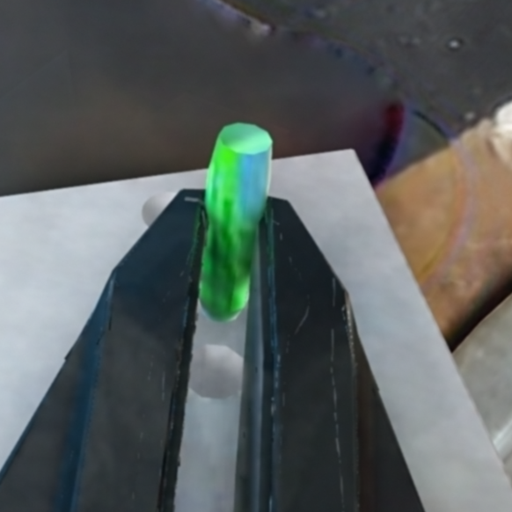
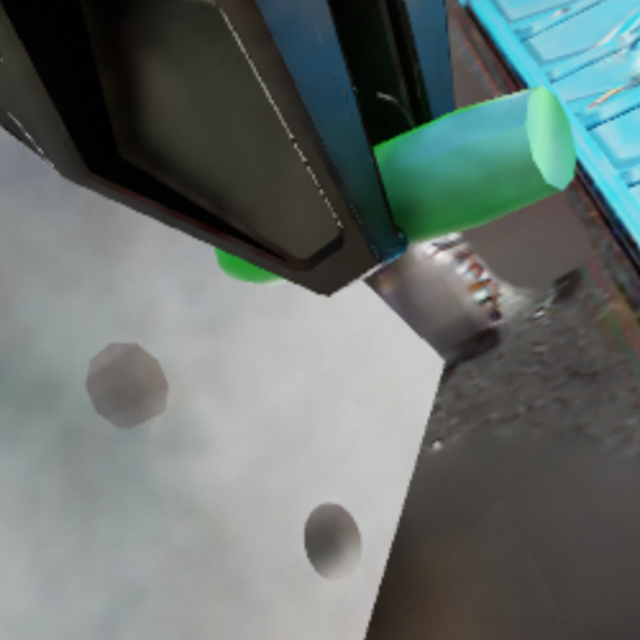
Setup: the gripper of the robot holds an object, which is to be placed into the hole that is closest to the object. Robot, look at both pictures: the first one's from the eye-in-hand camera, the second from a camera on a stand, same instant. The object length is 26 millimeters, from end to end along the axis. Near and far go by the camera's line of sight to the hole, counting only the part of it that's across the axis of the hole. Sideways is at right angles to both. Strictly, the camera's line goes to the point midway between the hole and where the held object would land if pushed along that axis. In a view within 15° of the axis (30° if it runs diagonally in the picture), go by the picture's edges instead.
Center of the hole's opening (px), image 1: (215, 371)
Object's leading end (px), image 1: (219, 308)
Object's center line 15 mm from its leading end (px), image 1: (235, 217)
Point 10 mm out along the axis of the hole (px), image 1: (220, 333)
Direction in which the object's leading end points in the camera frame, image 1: [-0.12, 0.79, 0.60]
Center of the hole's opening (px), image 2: (128, 385)
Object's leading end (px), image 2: (237, 252)
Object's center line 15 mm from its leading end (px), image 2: (387, 198)
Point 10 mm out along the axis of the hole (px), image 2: (181, 355)
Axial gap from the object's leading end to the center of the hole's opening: 23.0 mm
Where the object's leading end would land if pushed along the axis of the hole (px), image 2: (103, 343)
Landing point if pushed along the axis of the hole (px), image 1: (207, 400)
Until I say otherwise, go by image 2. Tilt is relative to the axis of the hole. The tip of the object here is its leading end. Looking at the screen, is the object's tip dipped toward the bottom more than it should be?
No
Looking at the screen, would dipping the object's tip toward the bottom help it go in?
Yes
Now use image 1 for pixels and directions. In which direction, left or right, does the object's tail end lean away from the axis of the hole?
Right
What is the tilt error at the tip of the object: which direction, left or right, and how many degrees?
Left, 2°
